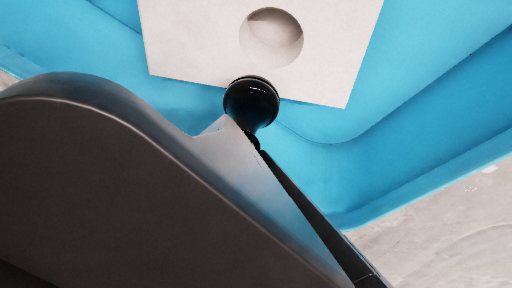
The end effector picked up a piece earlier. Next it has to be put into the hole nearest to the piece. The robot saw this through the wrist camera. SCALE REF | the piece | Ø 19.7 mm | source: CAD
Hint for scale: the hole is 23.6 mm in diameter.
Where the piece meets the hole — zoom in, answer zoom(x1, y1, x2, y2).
zoom(190, 0, 410, 220)
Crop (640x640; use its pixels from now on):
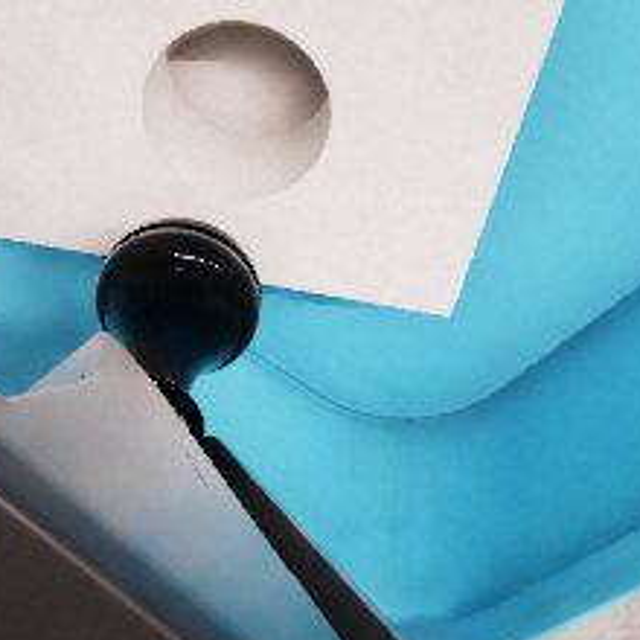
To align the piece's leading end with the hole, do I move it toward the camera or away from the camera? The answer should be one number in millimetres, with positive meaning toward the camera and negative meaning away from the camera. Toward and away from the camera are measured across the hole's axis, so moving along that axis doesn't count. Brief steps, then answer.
Leading end at (183,283), hole at (235,116)
Gap along the axis ≈ 17.2 mm
Pushed straight in, it lands at (205,207)
Its miss has a component of 95.6 px away from the camera
Scale that way ≈ 6.91 px/mm
Offset = 95.6 / 6.91 = 13.8 mm
=> 13.8
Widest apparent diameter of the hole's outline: 191 px
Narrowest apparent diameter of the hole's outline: 177 px
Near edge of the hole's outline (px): (261,24)
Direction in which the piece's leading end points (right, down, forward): [0.16, -0.67, 0.72]
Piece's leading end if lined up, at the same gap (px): (214,189)
